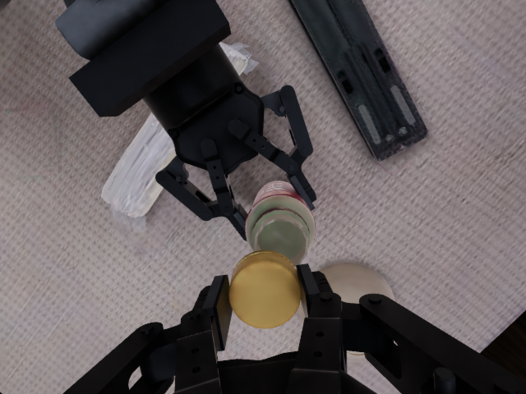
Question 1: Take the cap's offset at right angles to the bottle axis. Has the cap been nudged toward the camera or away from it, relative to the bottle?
Away from it

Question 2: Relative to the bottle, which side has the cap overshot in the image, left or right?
Left
